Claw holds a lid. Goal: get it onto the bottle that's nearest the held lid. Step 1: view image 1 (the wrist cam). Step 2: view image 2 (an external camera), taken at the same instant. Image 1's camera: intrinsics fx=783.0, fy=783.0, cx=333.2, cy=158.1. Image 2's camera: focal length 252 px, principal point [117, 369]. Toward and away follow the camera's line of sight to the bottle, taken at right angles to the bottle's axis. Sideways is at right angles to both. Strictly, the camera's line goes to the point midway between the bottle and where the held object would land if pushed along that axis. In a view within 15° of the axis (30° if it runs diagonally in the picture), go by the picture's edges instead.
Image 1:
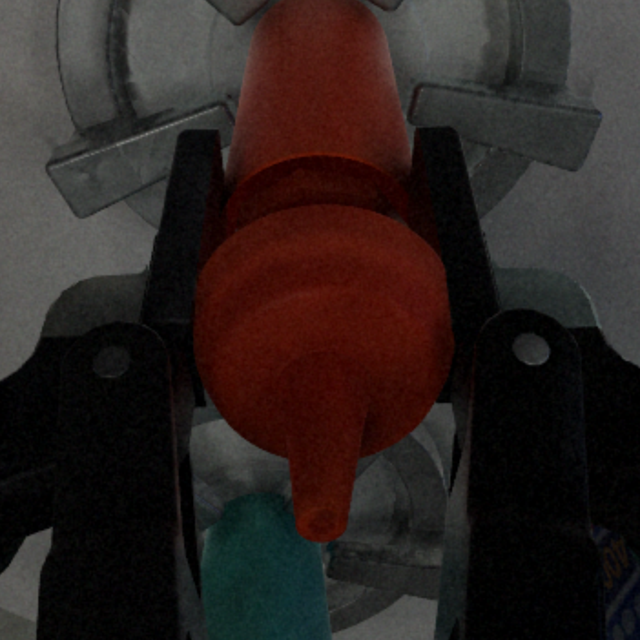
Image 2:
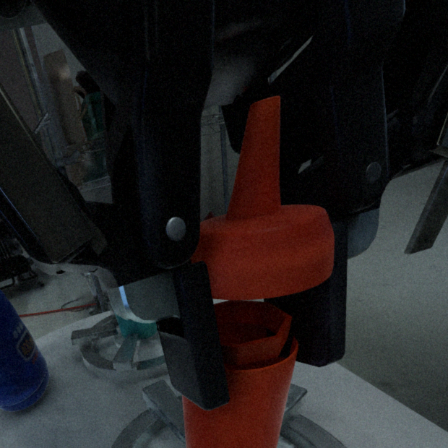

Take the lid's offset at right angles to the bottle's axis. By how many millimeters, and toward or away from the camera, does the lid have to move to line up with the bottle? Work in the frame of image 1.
3 mm away from the camera.
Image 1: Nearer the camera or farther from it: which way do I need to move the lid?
Farther from it.
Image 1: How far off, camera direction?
3 mm too close to the camera.
